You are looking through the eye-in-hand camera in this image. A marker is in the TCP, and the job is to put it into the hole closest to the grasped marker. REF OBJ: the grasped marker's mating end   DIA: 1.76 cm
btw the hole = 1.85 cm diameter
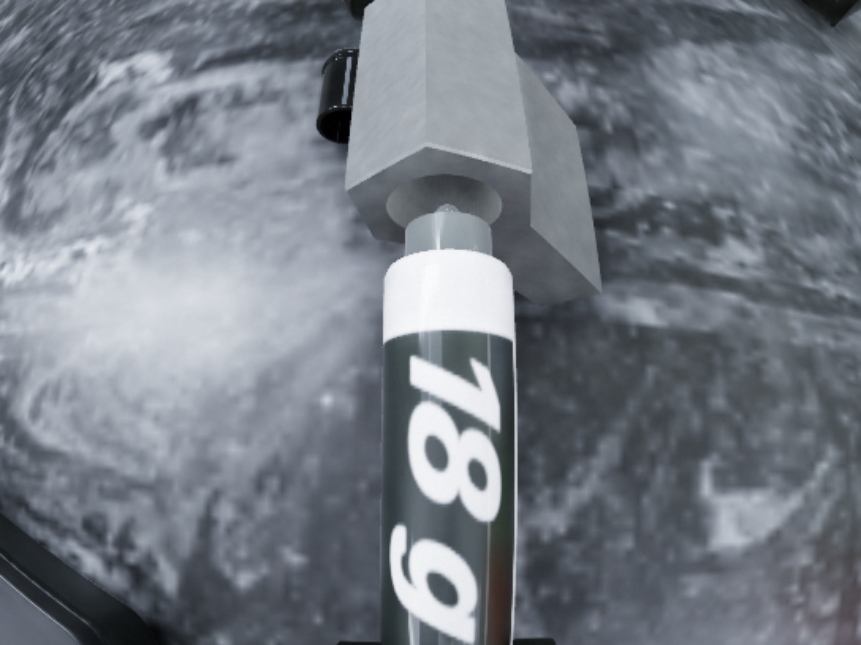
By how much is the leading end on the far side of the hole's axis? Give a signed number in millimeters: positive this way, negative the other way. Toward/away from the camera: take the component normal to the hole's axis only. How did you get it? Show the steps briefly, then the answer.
Leading end at [447, 206], hole at [444, 208]
Gap along the axis ≈ 3.9 mm
Pushed straight in, it lands at [447, 185]
Its miss has a component of 22.6 px nearer to the camera
Scale that way ≈ 3.54 px/mm
Offset = 22.6 / 3.54 = 6.4 mm
Answer: -6.4
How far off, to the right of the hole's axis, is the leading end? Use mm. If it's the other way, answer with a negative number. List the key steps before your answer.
Leading end at [447, 206], hole at [444, 208]
Gap along the axis ≈ 3.9 mm
Pushed straight in, it lands at [447, 185]
Its miss has a component of 3.1 px to the right
Scale that way ≈ 6.48 px/mm
Offset = 3.1 / 6.48 = 0.5 mm
Answer: 0.5
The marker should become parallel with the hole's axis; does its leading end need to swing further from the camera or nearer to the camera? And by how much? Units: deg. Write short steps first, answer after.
If it were straight, the marker would be seen about 56° from end-on
It's seen about 59° from end-on
Its rear end leans 59 - 56 = 3° further from the camera, so its leading end points nearer to the camera
Answer: 3° further
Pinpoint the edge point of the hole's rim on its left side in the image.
[386, 209]
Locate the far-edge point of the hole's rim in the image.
[445, 236]
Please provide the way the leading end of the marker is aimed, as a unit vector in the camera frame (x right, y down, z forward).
[0.01, -1.00, 0.06]
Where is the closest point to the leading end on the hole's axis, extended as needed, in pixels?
[444, 228]
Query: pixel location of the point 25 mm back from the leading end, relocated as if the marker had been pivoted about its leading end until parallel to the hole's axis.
[449, 369]
